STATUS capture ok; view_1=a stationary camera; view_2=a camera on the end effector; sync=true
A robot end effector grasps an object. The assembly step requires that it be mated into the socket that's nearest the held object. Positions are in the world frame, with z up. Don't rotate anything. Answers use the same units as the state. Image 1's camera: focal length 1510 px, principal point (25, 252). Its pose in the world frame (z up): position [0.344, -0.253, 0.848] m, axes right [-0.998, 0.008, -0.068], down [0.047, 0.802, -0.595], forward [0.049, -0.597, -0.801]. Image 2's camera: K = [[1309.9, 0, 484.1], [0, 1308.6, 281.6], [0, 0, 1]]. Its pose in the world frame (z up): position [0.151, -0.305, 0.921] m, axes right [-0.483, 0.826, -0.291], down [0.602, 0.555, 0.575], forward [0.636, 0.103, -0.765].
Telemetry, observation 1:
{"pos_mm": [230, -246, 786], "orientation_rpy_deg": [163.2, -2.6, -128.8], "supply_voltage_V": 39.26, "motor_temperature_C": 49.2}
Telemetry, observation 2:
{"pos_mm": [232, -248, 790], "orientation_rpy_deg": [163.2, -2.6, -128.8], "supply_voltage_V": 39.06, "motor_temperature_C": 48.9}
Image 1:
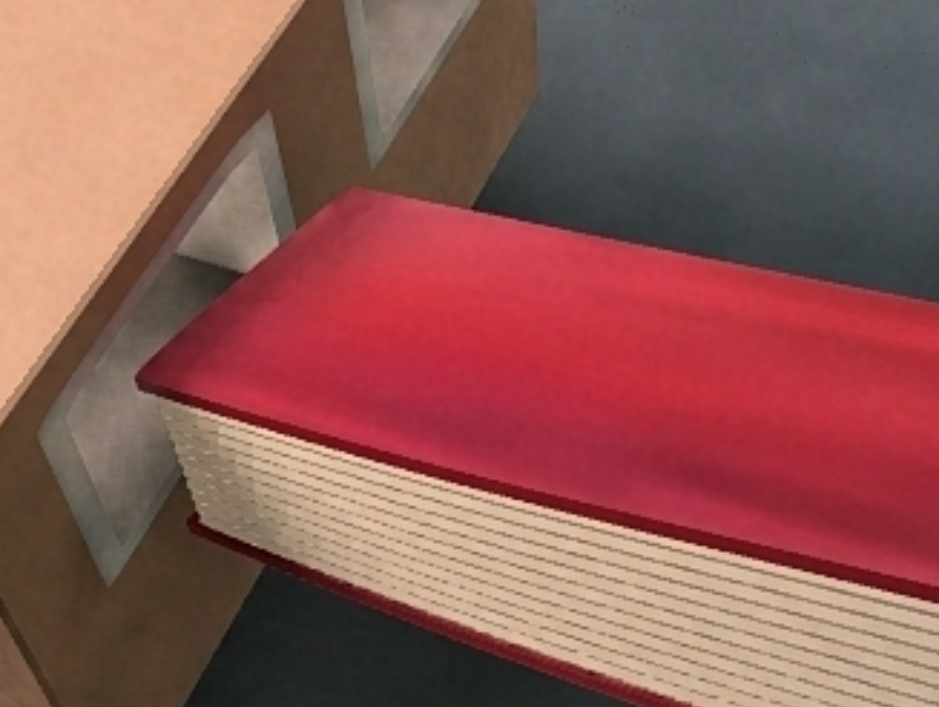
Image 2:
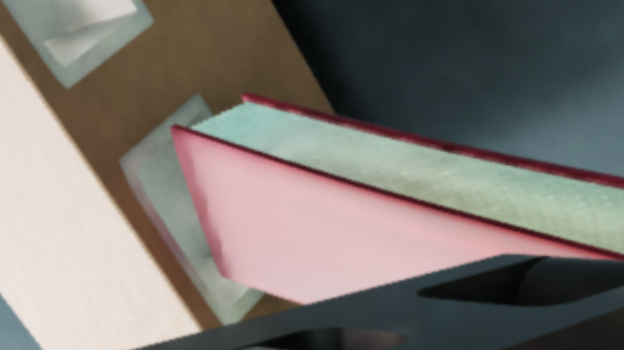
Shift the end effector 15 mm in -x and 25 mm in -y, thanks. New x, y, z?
[217, -273, 790]
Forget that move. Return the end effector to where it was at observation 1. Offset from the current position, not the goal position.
[-2, 2, -4]
